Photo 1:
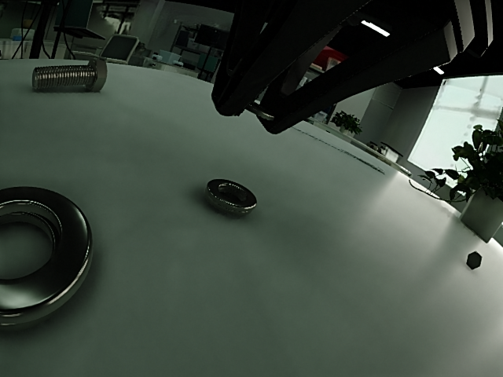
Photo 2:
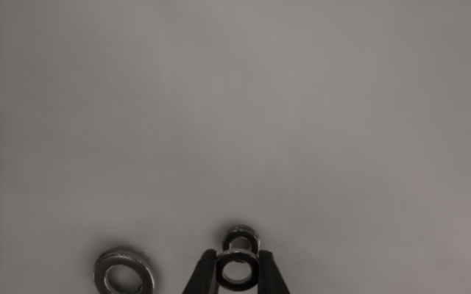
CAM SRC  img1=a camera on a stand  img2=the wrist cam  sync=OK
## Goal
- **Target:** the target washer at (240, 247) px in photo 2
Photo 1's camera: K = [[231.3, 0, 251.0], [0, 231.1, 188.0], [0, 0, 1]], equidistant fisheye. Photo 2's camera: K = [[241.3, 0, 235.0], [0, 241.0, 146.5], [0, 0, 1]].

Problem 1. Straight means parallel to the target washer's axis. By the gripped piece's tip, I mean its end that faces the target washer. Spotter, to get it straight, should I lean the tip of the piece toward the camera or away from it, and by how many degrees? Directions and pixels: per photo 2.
Away from the camera, 5°
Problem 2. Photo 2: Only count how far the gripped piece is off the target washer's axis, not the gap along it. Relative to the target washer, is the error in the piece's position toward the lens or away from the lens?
Toward the lens
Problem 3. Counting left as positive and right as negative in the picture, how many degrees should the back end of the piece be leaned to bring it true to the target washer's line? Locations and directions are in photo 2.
5°
